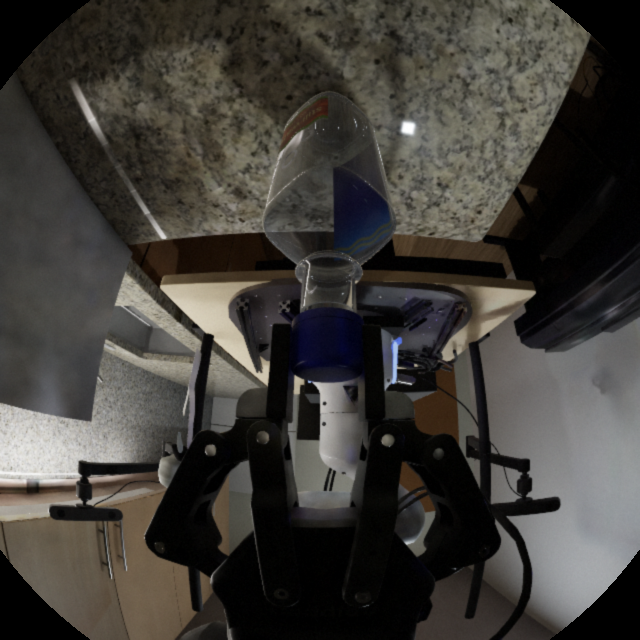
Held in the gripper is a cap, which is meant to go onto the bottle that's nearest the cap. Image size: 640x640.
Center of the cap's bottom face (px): [328, 324]
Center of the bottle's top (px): [328, 313]
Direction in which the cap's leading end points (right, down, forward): [0.02, -0.89, 0.46]
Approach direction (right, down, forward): [0.03, -0.92, 0.39]
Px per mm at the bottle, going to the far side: 0.9
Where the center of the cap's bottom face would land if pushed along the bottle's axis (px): [328, 310]
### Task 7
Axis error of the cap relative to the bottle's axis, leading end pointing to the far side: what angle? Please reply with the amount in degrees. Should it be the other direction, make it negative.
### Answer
4
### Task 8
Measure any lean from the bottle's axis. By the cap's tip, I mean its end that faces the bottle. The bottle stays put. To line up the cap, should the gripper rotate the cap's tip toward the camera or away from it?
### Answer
Rotate the tip 4° toward the camera.
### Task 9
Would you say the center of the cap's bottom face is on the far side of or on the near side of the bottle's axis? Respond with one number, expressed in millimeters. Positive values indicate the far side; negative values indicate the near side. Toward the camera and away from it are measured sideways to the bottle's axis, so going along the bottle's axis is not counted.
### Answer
-3
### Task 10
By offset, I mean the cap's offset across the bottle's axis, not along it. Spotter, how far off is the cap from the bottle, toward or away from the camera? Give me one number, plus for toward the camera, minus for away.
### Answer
+3 mm
